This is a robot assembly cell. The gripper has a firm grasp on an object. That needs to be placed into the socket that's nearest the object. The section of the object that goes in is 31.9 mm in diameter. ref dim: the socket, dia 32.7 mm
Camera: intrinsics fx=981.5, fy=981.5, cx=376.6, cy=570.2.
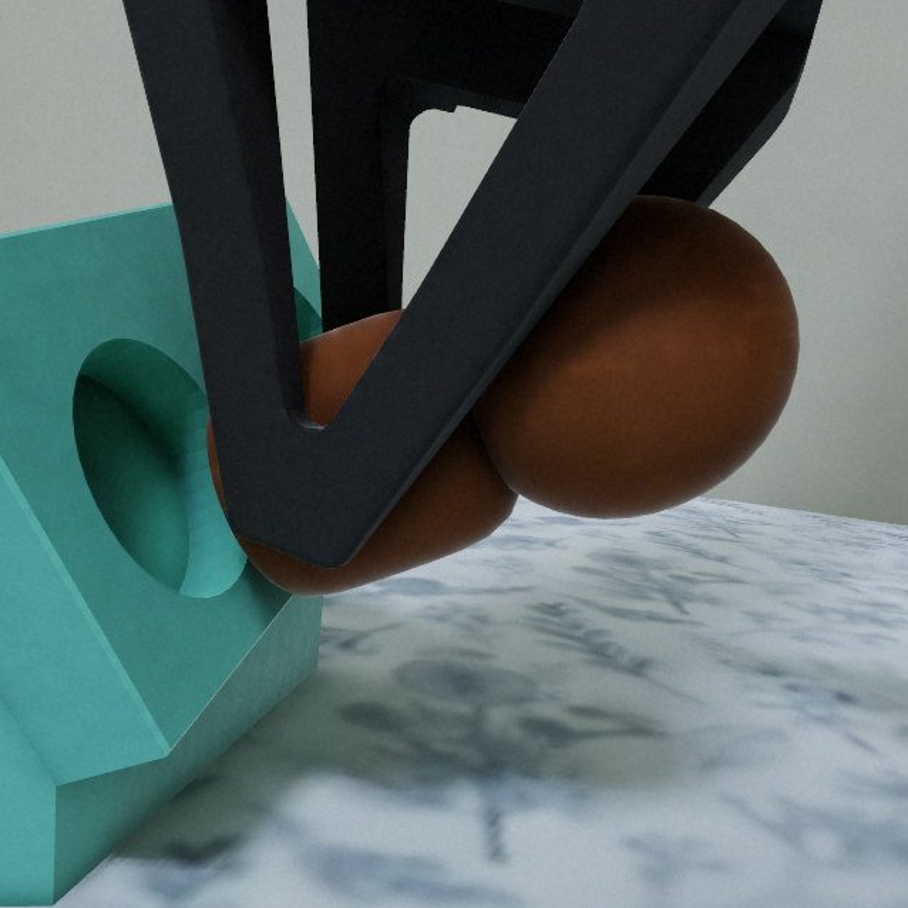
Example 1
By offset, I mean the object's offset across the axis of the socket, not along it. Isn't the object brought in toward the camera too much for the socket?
No
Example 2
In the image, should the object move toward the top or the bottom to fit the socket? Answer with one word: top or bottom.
top
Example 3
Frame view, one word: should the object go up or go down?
up
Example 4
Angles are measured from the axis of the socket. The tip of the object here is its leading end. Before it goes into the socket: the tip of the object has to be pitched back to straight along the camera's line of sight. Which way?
Away from the lens
